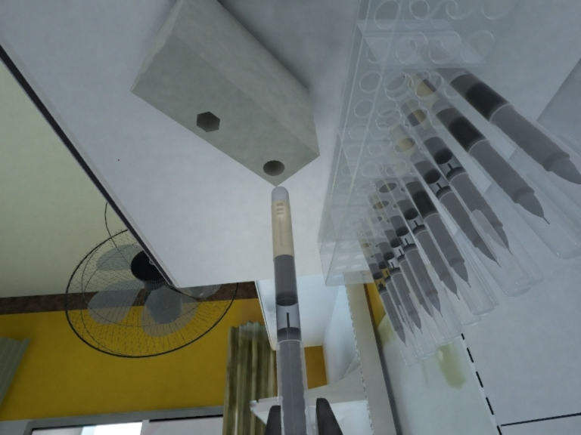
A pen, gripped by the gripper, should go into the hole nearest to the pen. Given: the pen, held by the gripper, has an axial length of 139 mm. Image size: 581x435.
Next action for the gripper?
Shift the pen 3 mm left and 8 mm towards the camera. Then guide it straight in.

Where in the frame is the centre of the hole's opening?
[273, 168]

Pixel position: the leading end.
[279, 190]

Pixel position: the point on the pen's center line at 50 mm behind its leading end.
[285, 272]

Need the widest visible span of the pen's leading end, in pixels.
16 px

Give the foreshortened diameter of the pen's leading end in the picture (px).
11 px

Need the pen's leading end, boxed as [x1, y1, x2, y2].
[271, 185, 287, 195]

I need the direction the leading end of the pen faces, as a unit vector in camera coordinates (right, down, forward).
[-0.07, -0.79, 0.60]

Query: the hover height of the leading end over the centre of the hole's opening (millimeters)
9 mm

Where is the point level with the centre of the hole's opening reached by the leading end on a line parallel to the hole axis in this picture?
[278, 178]

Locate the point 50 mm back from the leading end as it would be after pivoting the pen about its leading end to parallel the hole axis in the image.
[283, 272]
